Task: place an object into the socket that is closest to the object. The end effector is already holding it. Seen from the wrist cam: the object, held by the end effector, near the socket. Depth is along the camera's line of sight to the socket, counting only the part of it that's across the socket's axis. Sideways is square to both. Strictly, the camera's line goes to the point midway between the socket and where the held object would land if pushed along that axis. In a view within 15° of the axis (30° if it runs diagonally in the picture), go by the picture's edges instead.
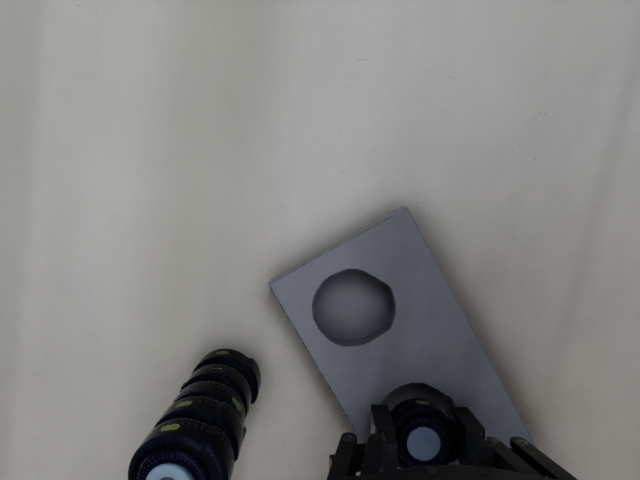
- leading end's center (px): (419, 430)
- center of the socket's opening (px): (417, 419)
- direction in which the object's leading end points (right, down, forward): [0.02, 0.00, 1.00]
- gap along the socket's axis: 3.3 mm
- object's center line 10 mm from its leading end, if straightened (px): (424, 444)
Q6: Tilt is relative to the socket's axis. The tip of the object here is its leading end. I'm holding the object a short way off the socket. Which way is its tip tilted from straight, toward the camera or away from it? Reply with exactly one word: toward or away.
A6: away
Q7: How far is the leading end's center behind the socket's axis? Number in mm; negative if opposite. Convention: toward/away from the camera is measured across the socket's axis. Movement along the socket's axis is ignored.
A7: 3.2
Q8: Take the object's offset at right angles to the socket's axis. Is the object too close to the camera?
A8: No.
